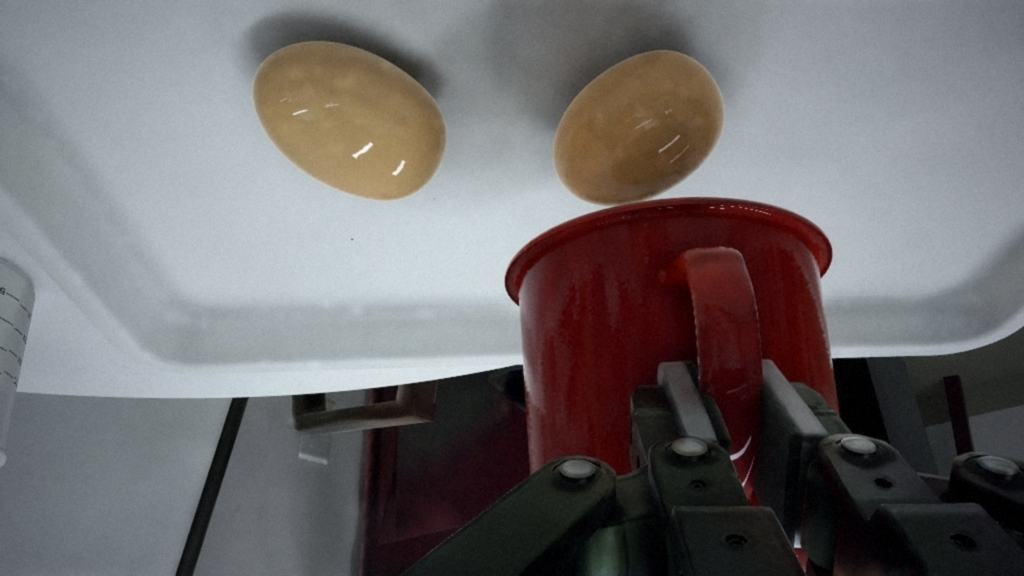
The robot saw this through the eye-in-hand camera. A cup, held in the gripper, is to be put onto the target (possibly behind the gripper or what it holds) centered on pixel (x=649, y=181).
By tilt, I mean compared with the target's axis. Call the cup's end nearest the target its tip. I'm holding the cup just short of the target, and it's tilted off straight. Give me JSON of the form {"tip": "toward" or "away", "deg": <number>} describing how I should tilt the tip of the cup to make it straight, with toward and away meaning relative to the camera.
{"tip": "away", "deg": 7}
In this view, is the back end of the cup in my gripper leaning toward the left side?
Yes
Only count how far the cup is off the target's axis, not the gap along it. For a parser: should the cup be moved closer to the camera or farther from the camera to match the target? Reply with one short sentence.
It should be moved farther from the camera.
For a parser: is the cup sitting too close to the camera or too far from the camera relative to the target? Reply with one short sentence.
It is too close to the camera.
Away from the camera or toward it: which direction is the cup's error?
Toward the camera.
